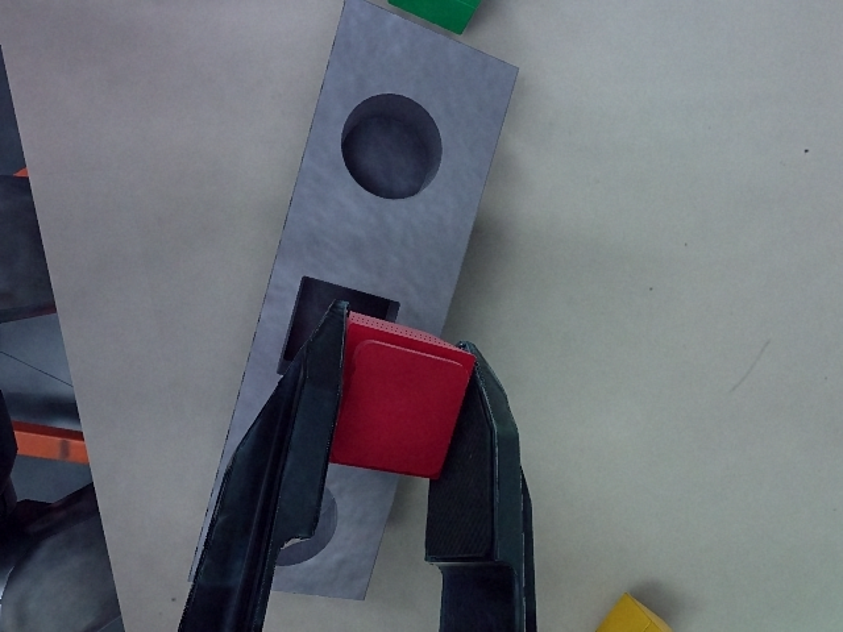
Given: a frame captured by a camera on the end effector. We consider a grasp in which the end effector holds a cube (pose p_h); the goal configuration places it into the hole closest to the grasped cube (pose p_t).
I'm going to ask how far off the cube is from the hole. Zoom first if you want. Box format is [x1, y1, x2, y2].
[200, 260, 470, 530]
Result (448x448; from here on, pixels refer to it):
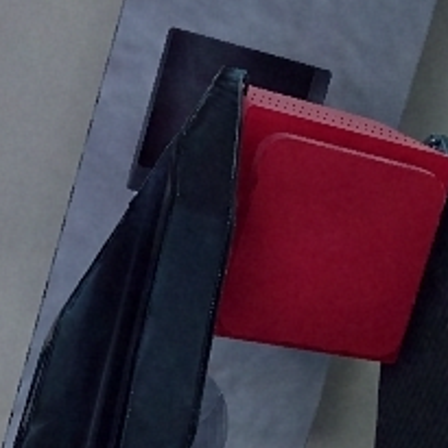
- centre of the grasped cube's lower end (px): (276, 179)
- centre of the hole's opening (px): (231, 128)
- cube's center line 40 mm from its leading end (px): (330, 246)
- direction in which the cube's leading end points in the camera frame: [-0.30, -0.12, 0.95]
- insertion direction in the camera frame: [-0.21, -0.11, 0.97]
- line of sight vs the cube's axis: 17°
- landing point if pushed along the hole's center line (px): (271, 166)
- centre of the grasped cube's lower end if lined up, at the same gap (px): (232, 138)
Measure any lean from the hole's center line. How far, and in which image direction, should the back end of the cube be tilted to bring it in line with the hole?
6° to the left
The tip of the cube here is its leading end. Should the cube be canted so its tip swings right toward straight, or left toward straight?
Right
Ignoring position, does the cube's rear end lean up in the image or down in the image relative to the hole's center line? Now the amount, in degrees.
down, 1°
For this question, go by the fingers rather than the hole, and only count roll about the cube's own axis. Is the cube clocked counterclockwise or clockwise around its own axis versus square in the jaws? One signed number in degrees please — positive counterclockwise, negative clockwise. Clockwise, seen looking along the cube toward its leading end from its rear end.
2
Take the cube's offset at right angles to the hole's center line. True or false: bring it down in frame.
False
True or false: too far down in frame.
True
